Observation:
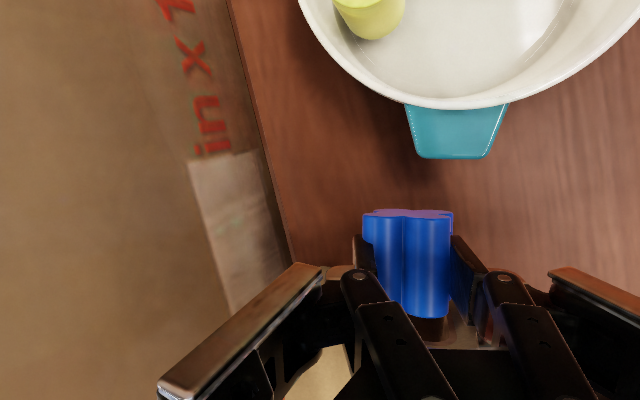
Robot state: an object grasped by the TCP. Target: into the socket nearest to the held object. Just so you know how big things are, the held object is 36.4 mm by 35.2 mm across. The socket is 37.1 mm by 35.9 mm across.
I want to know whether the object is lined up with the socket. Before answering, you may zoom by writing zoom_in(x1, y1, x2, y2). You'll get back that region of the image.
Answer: zoom_in(270, 150, 490, 370)
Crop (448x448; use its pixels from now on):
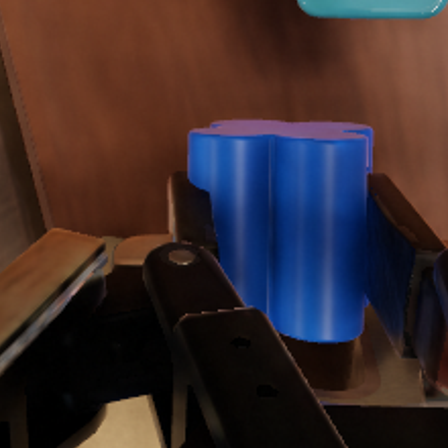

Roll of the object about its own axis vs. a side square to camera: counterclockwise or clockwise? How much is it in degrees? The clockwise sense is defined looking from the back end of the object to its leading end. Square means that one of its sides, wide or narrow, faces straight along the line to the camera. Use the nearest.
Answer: 8.6° clockwise

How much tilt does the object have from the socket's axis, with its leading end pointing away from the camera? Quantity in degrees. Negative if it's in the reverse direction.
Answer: -7.9

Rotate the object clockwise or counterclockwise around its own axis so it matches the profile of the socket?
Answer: Counterclockwise

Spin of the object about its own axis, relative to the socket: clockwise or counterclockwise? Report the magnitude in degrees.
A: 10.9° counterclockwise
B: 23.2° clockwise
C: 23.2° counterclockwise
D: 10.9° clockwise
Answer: D

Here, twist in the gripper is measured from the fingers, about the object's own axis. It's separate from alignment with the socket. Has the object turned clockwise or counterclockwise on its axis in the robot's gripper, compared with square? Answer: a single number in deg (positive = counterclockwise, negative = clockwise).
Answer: -19.4

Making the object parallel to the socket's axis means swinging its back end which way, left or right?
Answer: Right

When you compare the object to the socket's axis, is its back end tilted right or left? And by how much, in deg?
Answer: 5.4° left

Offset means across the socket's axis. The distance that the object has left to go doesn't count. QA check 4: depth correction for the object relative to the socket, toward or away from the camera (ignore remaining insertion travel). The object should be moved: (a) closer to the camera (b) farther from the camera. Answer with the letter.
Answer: b

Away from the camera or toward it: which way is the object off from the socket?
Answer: toward
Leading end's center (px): (279, 308)
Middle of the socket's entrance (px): (276, 337)
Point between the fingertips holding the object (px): (274, 212)
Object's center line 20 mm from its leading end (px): (280, 218)
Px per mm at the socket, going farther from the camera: 2.2
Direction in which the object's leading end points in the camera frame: [0.00, 1.00, 0.07]
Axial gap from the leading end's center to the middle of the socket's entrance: 8.0 mm
